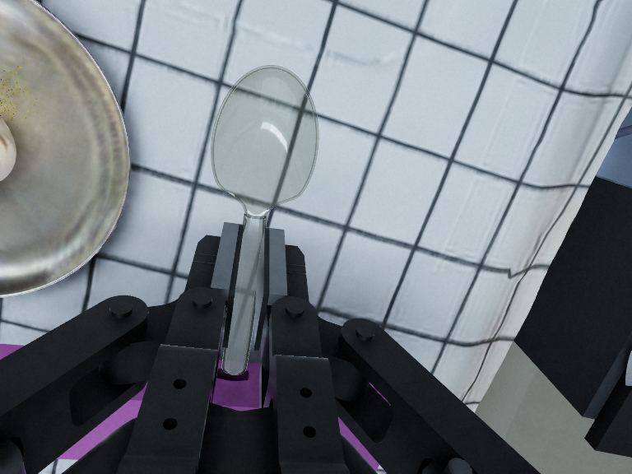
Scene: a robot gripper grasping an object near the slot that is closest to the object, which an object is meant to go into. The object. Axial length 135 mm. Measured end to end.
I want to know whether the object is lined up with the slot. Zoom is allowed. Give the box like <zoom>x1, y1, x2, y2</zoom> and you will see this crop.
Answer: <zoom>180, 290, 290, 400</zoom>
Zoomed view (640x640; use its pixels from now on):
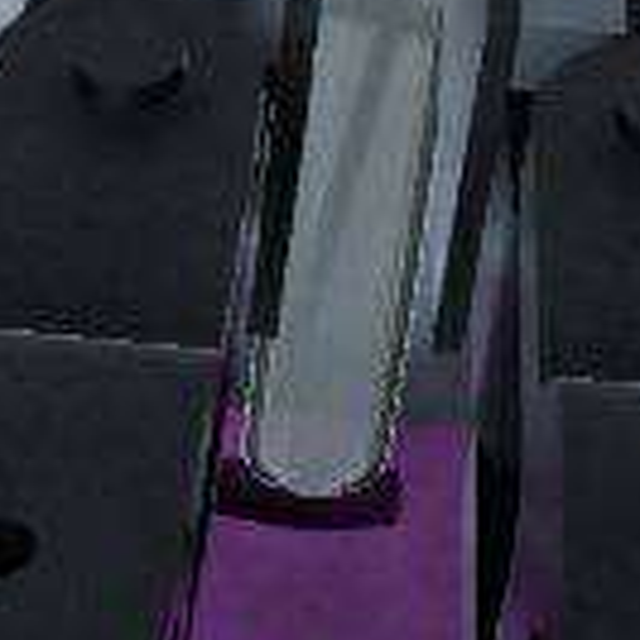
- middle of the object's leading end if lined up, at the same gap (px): (309, 467)
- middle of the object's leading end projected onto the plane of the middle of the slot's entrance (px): (306, 520)

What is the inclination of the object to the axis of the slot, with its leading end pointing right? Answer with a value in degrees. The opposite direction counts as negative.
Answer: 0.2
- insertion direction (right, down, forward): [-0.19, 0.79, 0.59]
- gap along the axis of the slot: 3.4 mm
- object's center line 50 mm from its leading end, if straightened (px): (377, 8)
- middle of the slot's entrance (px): (305, 495)
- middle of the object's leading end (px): (310, 492)

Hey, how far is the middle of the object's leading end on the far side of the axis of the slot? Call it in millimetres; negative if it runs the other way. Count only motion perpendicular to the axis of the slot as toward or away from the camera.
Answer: -2.2

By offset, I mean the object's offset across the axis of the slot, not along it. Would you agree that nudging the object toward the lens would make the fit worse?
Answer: Yes
